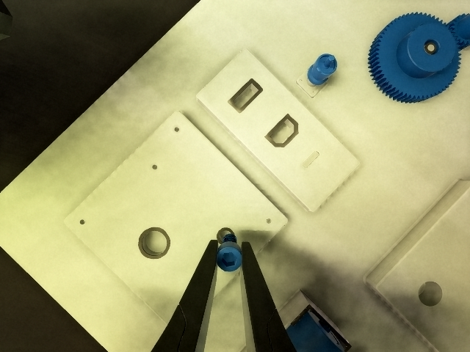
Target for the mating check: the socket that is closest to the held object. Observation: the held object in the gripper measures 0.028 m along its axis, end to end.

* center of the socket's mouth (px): [225, 236]
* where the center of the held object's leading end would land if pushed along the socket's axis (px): [229, 233]
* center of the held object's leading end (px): [230, 239]
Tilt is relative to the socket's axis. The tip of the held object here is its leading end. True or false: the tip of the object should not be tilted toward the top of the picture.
True
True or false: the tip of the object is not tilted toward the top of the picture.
False
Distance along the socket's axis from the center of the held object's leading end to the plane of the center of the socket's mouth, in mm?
Can't tell exactly when looking along the axis: probably 3 to 20 mm. A look from the side would settle it.
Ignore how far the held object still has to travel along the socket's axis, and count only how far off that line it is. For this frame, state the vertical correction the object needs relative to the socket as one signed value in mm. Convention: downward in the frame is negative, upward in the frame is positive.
-2.6 mm
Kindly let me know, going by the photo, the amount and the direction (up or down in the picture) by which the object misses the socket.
Up, 2.6 mm
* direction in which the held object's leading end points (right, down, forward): [-0.01, -0.07, 1.00]
